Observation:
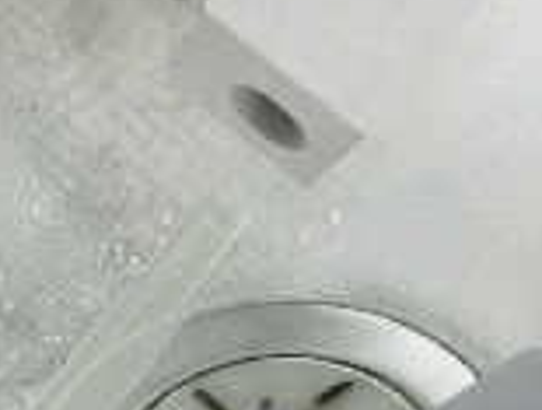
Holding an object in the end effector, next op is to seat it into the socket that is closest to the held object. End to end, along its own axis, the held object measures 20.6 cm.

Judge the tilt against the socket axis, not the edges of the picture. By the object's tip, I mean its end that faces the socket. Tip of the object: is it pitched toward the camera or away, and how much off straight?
Away, 16°
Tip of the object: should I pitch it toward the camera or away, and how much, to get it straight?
Toward, 16°
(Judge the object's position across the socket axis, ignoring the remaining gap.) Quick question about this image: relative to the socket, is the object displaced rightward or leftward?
It's displaced rightward.
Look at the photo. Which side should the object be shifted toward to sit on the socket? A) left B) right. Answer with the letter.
A
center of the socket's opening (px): [267, 117]
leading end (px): [226, 214]
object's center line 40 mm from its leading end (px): [84, 394]
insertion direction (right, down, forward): [0.65, -0.75, 0.12]
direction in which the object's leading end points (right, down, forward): [0.62, -0.69, 0.39]
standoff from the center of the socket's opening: 17 mm
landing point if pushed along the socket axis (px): [291, 137]
